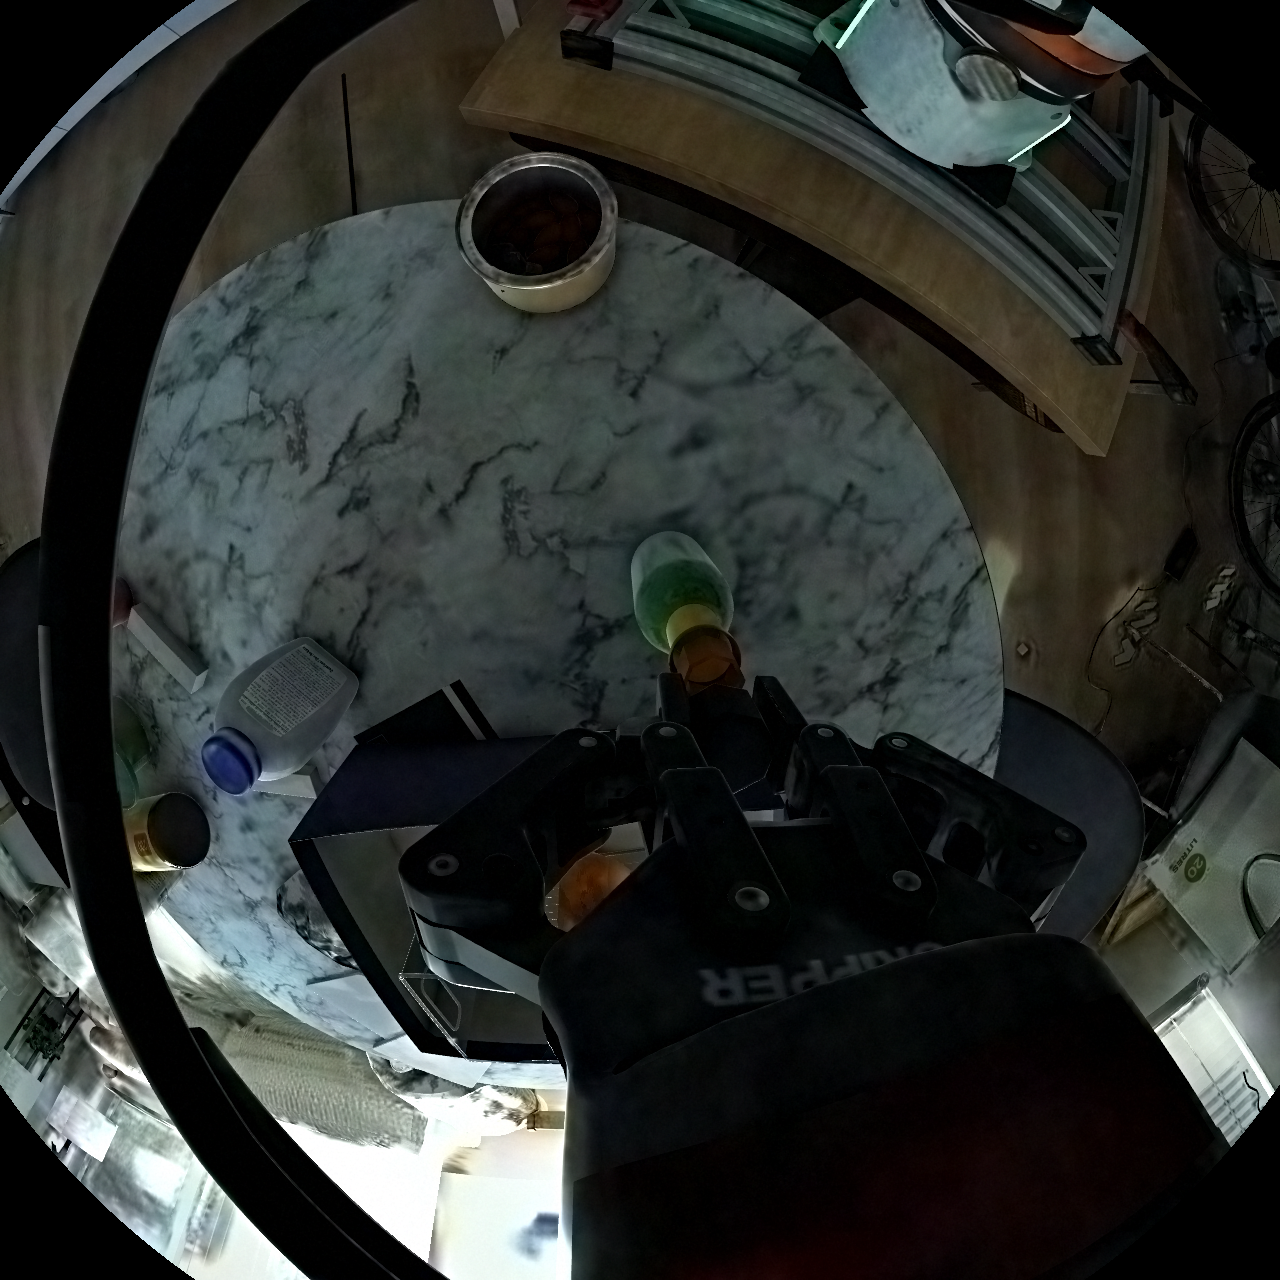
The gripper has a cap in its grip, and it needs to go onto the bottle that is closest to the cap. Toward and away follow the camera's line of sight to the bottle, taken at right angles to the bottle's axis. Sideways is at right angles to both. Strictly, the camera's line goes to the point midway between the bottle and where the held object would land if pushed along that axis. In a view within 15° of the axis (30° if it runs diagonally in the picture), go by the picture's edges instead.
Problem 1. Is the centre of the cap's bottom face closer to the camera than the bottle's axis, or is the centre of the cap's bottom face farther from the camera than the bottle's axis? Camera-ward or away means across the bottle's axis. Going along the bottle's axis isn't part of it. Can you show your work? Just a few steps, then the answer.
Leading end at (717, 720), bottle at (713, 684)
Gap along the axis ≈ 19.2 mm
Pushed straight on, it lands at (708, 693)
Its miss has a component of 6.6 px farther from the camera
Scale that way ≈ 2.62 px/mm
Offset = 6.6 / 2.62 = 2.5 mm
So: Farther

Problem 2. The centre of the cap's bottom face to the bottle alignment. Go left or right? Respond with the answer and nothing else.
Right

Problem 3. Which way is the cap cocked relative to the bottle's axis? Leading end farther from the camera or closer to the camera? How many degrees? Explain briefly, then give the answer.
If it were straight, the cap would be seen about 31° from end-on
It's seen about 30° from end-on
Its back end leans 31 - 30 = 1° closer to the camera, so its leading end points farther from the camera
So: Farther, 1°

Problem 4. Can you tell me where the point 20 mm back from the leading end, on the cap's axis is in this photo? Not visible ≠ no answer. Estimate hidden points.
(729, 755)

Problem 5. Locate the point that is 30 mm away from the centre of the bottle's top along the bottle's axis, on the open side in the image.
(730, 728)

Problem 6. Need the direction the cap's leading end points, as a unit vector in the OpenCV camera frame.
[-0.04, -0.34, 0.94]
